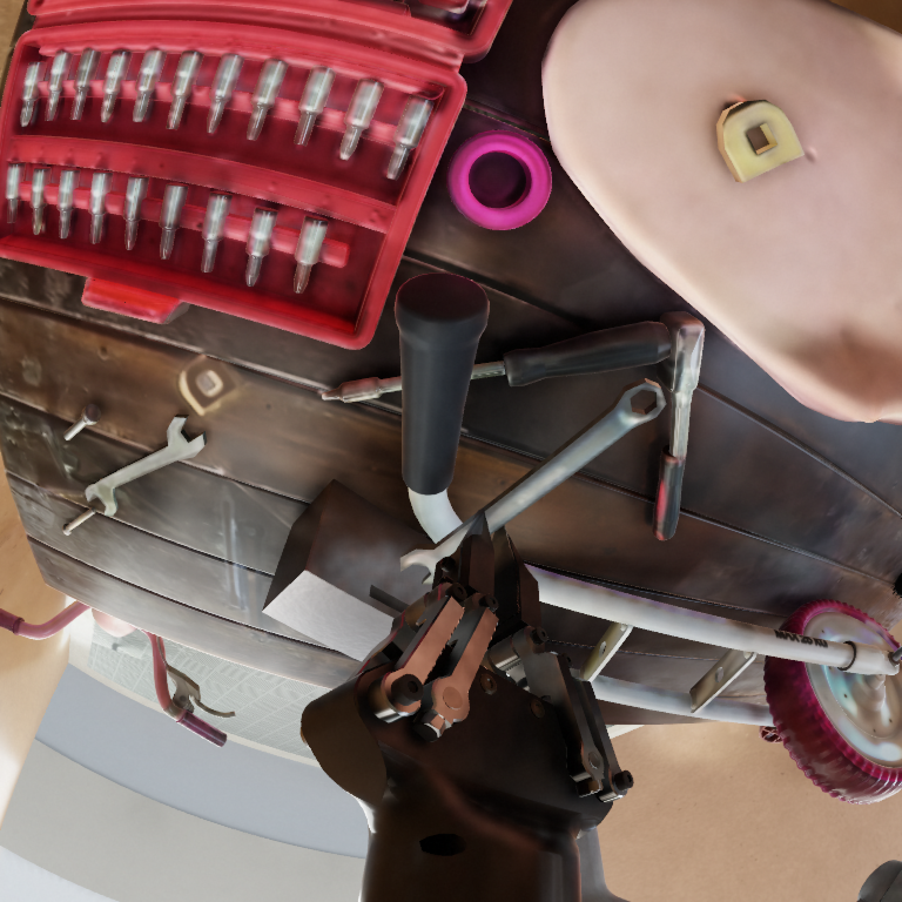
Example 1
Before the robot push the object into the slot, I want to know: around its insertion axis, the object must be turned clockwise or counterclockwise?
Counterclockwise
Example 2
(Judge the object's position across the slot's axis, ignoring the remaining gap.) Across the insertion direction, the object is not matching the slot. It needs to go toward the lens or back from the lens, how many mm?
Toward the lens, 7.8 mm.
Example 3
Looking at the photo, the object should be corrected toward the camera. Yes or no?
Yes
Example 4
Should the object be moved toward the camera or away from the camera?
toward the camera
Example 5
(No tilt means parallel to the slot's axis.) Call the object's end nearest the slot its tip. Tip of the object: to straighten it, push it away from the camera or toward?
Toward
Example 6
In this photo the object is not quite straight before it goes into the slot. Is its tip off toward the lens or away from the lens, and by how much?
Away from the lens, 6.4°
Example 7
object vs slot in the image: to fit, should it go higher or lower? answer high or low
low
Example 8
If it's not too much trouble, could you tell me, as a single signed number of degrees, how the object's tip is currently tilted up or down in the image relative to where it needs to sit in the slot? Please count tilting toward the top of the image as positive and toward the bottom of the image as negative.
+2.0°
